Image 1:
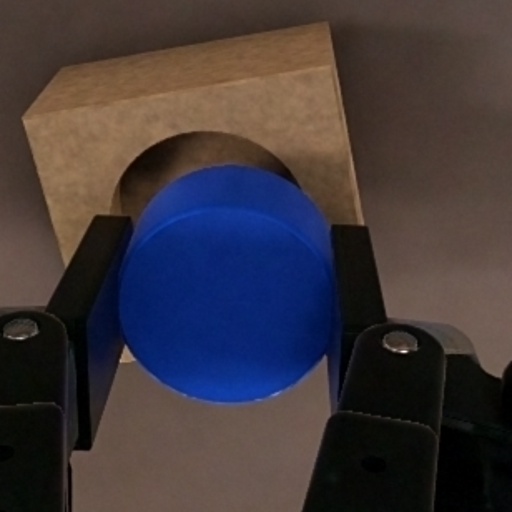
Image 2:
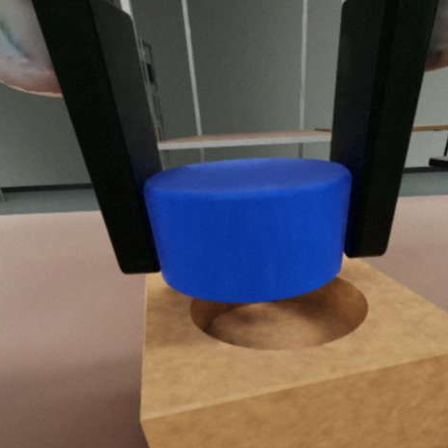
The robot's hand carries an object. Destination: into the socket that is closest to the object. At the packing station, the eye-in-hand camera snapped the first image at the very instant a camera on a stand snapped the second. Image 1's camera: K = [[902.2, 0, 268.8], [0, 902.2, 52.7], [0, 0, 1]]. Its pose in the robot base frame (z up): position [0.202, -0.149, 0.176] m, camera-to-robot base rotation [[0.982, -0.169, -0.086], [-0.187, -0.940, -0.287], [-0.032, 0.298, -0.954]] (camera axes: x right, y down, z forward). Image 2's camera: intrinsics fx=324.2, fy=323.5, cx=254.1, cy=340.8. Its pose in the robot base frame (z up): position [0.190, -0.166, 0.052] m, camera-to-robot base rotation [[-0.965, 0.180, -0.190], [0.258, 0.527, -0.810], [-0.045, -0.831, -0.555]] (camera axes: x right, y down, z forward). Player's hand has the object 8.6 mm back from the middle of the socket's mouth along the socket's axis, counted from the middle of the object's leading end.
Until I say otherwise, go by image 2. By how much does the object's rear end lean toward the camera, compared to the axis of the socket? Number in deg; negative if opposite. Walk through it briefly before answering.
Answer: If it were straight, the object would be seen about 71° from end-on
It's seen about 68° from end-on
Its rear end leans 71 - 68 = 3° toward the camera, so its leading end points away from the camera
Answer: 3
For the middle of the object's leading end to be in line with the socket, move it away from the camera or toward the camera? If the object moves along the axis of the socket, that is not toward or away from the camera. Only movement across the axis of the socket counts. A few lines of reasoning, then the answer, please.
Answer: Image 2: leading end at (251, 259), socket at (277, 299)
Image 1: leading end at (232, 260), socket at (209, 223)
Let g be the gap along the axis, d the offset away from image 2's camera, and s the offset to the right in image 2
s ≈ -5.4 mm
In image 2 it looks 8.7 mm out along the axis: 0.89 g + 0.45 d + 0.02 s = 8.7
In image 1 it looks 5.8 mm out along the axis: 0.48 g + 0.87 d + 0.1 s = 5.8
Solving: g = 8.6 mm, d = 2.5 mm
Answer: Toward
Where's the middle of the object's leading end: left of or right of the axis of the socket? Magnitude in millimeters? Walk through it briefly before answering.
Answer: Leading end at (251, 259), socket at (277, 299)
Gap along the axis ≈ 8.6 mm
Pushed straight in, it lands at (253, 295)
Its miss has a component of 23.9 px left
Scale that way ≈ 4.42 px/mm
Offset = 23.9 / 4.42 = 5.4 mm
Answer: Left, 5.4 mm
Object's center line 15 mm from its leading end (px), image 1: (226, 303)
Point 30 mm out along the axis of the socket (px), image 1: (191, 312)
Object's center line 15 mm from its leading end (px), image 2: (246, 183)
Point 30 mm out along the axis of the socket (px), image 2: (275, 142)
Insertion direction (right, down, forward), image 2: [0.05, 0.83, 0.55]
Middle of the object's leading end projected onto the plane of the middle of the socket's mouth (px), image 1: (235, 237)
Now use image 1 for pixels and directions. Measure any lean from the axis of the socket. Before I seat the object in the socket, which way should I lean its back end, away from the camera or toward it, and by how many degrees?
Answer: Away from the camera, by 2 degrees.
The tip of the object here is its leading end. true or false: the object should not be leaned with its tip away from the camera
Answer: true
